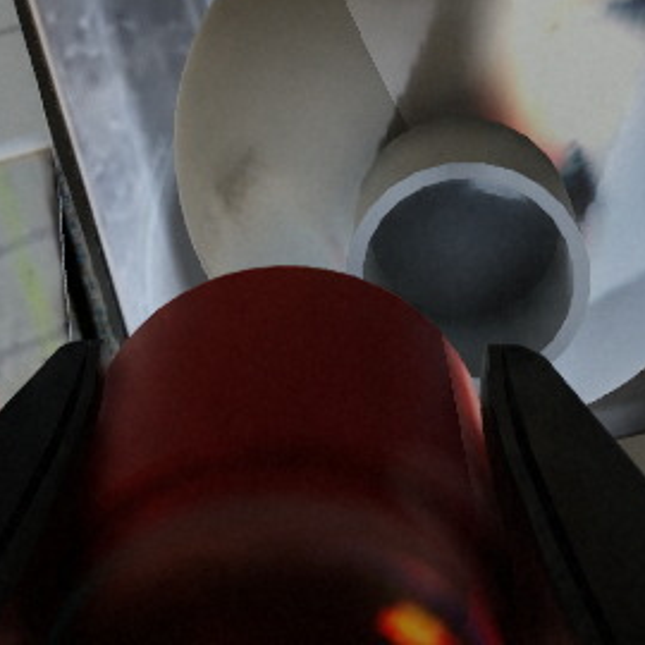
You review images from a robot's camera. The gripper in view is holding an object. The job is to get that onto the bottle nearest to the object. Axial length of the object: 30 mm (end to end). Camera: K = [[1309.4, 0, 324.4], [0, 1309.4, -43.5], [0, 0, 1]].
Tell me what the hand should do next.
Swing the object's tail end 5° left and 5° closer to the camera, pivoting on its leading end. Move the object 13.7 mm right and 2.0 mm closer to the camera. Then guide it straight on.
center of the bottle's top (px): [467, 280]
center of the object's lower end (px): [288, 434]
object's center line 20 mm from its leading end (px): [282, 635]
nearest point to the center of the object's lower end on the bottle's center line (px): [480, 425]
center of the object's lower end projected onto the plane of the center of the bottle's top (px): [318, 289]
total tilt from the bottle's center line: 7°
